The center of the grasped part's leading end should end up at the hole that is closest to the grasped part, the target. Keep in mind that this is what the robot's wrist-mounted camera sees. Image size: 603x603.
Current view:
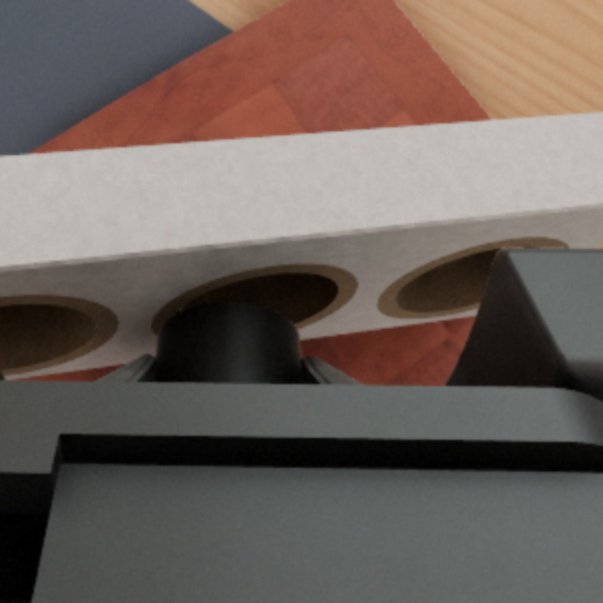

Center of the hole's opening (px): (255, 308)

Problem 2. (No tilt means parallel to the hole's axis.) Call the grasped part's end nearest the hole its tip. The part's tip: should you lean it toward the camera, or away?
toward
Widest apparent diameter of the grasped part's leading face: 142 px
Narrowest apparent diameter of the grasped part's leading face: 75 px

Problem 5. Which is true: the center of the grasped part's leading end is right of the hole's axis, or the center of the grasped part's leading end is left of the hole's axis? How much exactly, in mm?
7 mm left

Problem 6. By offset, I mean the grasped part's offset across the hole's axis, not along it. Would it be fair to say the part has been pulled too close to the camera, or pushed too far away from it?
pushed

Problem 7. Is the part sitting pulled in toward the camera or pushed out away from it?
Pushed out away from the camera, 3 mm.
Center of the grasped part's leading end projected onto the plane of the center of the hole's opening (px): (224, 319)
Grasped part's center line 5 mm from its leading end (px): (228, 364)
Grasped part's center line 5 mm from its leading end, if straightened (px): (233, 365)
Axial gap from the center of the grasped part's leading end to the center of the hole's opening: 4 mm

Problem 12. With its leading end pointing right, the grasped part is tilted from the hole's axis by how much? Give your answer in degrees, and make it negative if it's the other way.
10

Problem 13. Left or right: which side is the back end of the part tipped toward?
Left
